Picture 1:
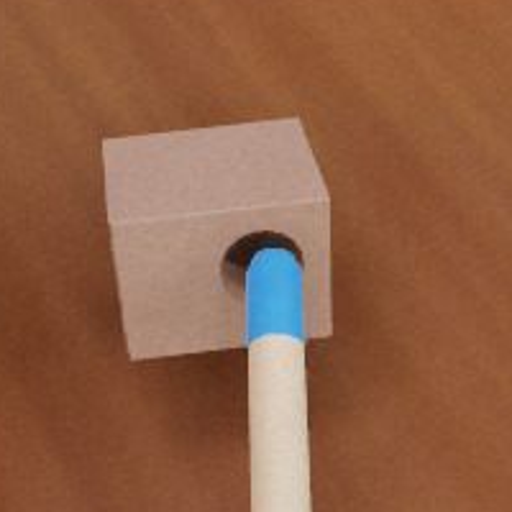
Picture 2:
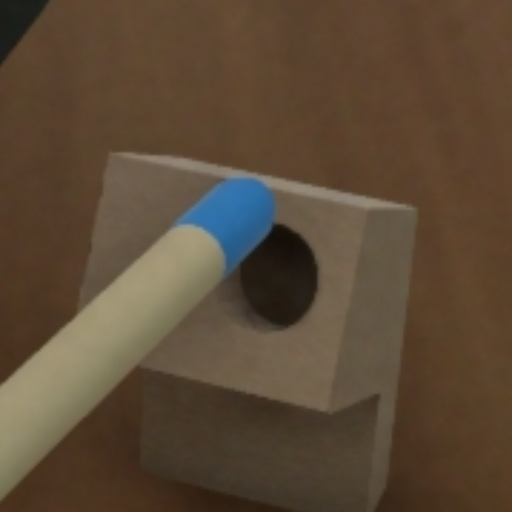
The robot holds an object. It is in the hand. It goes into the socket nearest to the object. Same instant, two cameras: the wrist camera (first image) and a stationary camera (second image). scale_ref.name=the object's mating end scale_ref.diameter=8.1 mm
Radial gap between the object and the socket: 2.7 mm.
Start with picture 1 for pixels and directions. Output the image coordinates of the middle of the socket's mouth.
(262,269)
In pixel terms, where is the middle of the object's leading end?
(273,259)
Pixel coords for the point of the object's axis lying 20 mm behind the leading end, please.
(277,383)
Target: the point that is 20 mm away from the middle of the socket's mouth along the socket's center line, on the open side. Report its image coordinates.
(280,338)
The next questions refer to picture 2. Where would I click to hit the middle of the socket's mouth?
(265,277)
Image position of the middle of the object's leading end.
(251,200)
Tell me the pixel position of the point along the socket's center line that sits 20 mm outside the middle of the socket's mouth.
(219,283)
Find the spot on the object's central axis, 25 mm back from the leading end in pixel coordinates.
(148,300)
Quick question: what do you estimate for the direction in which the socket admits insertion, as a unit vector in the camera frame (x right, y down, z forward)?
[0.28, -0.01, 0.96]
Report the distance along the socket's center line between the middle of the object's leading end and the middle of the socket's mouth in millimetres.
14 mm
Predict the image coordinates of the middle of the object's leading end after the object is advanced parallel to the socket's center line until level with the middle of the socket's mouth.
(281,201)
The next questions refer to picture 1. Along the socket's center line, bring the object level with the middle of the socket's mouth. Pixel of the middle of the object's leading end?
(260,215)
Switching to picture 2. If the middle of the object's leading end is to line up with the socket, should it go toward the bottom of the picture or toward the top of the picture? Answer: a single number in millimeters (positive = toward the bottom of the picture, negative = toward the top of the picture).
9
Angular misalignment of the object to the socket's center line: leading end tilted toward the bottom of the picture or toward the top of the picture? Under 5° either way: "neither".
Up
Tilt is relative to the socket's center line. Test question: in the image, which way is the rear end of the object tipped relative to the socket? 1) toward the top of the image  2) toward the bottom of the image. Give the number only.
2
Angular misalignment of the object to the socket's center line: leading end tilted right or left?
Right
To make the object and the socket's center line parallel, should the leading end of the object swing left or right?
Left
